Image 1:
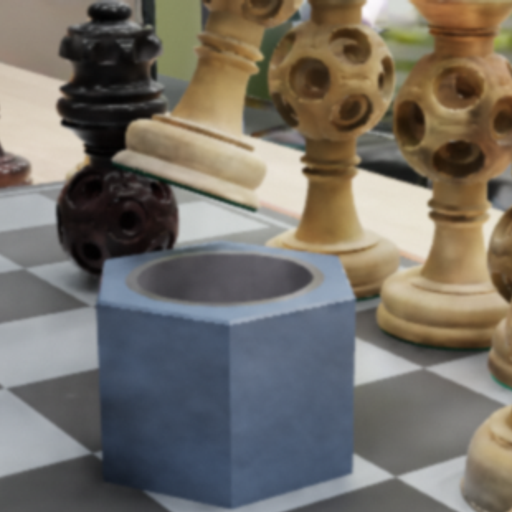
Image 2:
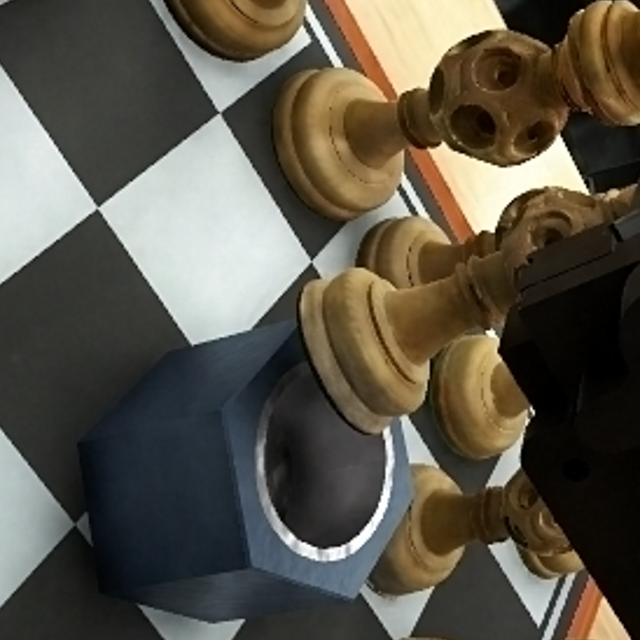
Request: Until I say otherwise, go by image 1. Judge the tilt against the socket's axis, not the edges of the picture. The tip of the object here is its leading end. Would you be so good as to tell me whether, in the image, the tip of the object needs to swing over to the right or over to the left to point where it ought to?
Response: It needs to swing 18.9° over to the right.

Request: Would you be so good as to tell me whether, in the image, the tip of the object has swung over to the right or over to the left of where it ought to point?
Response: It has swung 18.9° over to the left.

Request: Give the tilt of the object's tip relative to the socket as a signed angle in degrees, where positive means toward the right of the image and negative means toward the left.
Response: -18.9°

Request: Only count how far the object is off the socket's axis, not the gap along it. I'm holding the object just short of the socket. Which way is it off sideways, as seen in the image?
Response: Left.

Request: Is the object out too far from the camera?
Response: Yes

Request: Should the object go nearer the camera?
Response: Yes

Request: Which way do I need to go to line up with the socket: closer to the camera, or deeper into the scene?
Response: Closer to the camera.

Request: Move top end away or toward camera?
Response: toward
